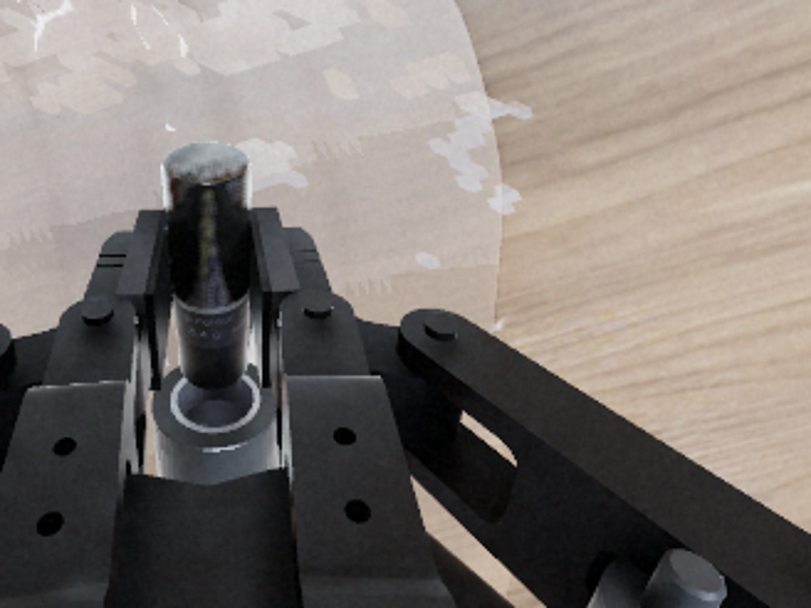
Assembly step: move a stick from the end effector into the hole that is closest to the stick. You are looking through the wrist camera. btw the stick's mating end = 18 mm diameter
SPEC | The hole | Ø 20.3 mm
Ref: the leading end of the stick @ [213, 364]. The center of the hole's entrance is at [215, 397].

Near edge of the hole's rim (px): [216, 427]
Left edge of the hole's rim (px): [176, 399]
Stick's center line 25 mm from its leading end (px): [211, 294]
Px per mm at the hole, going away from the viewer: 2.8
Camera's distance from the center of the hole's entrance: 15.7 cm
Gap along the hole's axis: 7.6 mm
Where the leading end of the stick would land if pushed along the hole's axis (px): [214, 386]
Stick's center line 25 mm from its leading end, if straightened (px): [210, 284]
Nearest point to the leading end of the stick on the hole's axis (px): [214, 375]
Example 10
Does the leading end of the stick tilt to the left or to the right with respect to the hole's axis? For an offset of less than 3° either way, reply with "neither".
neither
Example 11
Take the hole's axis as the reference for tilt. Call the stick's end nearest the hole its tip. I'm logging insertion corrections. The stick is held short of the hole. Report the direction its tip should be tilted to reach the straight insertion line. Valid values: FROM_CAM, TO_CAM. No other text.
TO_CAM
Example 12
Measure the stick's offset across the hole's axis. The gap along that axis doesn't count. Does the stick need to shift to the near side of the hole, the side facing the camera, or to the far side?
near
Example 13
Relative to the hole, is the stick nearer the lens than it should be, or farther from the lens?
Farther
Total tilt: 9°
